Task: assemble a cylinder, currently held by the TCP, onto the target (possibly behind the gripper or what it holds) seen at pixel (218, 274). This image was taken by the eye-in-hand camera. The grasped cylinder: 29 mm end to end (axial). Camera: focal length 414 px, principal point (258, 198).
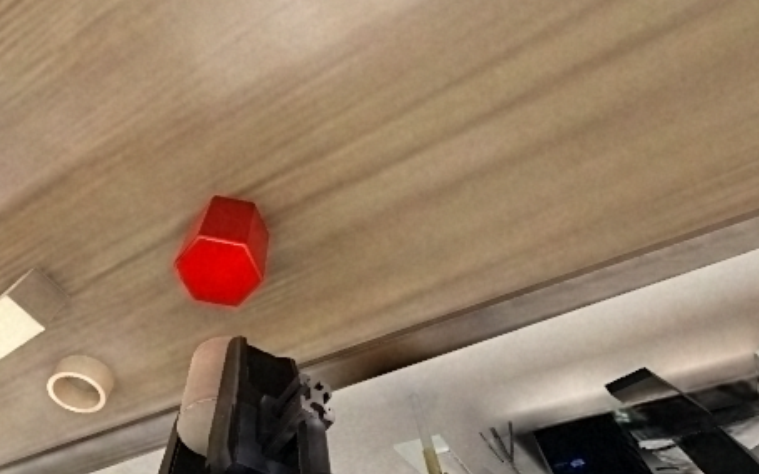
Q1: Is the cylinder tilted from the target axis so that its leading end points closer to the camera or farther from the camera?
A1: Farther
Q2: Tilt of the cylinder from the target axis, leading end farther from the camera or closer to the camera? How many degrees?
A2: Farther, 4°
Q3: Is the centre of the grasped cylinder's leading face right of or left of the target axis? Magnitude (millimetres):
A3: Right, 13.2 mm
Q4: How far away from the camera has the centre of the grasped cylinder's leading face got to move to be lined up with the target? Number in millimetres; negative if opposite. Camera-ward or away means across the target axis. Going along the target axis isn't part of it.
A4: -13.2
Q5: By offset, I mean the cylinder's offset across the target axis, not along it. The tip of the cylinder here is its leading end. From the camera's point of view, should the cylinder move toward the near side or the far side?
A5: Toward the near side.
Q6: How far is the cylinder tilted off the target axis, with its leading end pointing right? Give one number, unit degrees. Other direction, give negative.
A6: -3
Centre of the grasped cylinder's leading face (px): (228, 363)
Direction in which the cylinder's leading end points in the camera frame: [0.03, -0.40, 0.92]
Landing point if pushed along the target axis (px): (240, 302)
